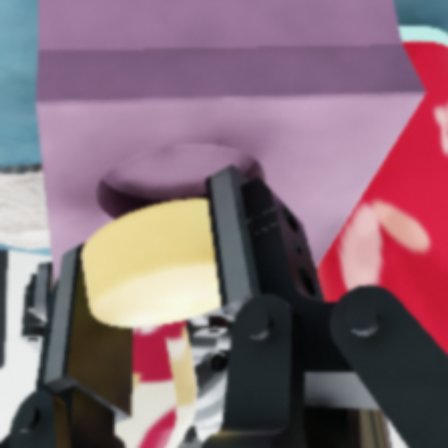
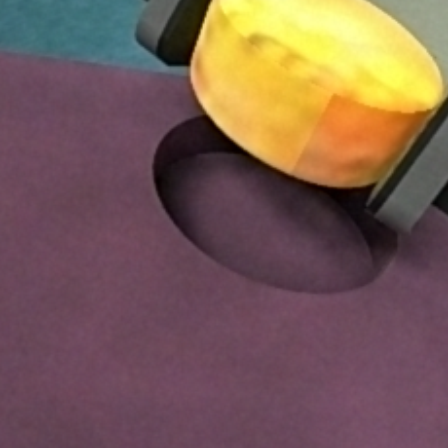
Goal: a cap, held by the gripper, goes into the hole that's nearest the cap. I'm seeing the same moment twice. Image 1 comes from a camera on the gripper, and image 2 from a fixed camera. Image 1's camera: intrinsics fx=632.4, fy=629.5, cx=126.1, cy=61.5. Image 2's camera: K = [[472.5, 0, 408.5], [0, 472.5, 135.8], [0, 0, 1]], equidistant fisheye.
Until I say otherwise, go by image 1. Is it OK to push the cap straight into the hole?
Not yet. Swing the cap's tail end 8° left and 4° towards the camera, pivoting on its leading end. Shift the cap 7 mm right and 3 mm away from the camera. Then push it straight in.
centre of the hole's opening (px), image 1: [181, 191]
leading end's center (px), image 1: [159, 233]
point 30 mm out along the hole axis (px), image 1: [197, 305]
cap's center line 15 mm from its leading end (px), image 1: [174, 293]
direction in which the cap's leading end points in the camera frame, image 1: [-0.20, -0.76, 0.62]
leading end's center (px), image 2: [299, 104]
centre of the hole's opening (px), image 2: [281, 188]
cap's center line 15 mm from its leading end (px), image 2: [338, 31]
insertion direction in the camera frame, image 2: [-0.47, 0.80, 0.38]
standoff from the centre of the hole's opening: 12 mm
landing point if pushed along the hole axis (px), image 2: [274, 161]
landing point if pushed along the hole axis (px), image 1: [154, 189]
